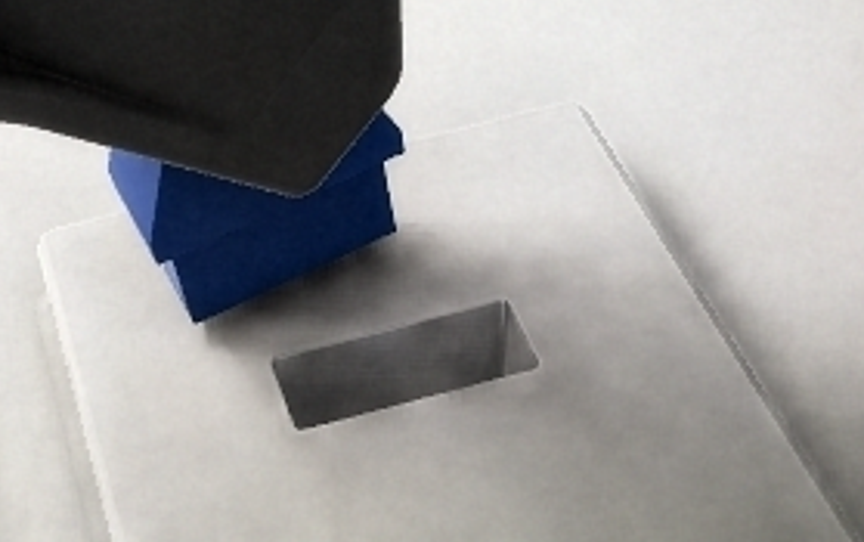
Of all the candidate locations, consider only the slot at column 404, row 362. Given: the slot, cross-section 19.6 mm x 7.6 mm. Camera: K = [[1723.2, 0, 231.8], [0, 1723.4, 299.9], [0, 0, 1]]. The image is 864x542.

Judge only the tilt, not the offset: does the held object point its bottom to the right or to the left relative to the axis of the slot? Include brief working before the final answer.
Bottom at (280, 251)
10 mm back along its center line: (257, 166)
If it were straight, that would be at (270, 159)
The difference has a component of 13.9 px to the left
At about 13.05 px/mm, that's 13.9 / 13.05 = 1.1 mm
Its upper end leans asin(1.1 / 10) = 6° that way, so its bottom points to the right
=> Right

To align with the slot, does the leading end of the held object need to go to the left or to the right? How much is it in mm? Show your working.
Bottom at (280, 251), slot at (404, 362)
Gap along the axis ≈ 2.5 mm
Pushed straight in, it lands at (282, 273)
Its miss has a component of 115.2 px to the left
Scale that way ≈ 12.58 px/mm
Offset = 115.2 / 12.58 = 9.2 mm
=> Right, 9.2 mm

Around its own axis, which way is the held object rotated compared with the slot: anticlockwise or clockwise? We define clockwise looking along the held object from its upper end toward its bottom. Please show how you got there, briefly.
Across its bottom, its midline runs from (179, 298) to (379, 205)
Matched to the slot, that would run from (174, 287) to (385, 215)
So it's rolled about 8° anticlockwise
=> Anticlockwise

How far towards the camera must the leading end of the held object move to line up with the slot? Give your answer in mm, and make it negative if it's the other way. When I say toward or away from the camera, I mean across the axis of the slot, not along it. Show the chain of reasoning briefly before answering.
Bottom at (280, 251), slot at (404, 362)
Gap along the axis ≈ 2.5 mm
Pushed straight in, it lands at (282, 273)
Its miss has a component of 97.3 px further from the camera
Scale that way ≈ 9.23 px/mm
Offset = 97.3 / 9.23 = 10.5 mm
=> 10.5

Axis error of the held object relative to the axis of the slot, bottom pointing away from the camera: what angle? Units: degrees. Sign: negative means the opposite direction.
3

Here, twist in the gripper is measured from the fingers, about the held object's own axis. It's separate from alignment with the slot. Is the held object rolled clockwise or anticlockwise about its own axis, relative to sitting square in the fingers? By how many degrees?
0°

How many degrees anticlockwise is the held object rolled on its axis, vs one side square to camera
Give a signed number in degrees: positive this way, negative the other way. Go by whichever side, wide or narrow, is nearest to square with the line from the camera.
13

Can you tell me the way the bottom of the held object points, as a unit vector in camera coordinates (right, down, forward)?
[0.20, 0.63, 0.75]

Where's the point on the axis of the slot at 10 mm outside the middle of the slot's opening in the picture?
(401, 272)
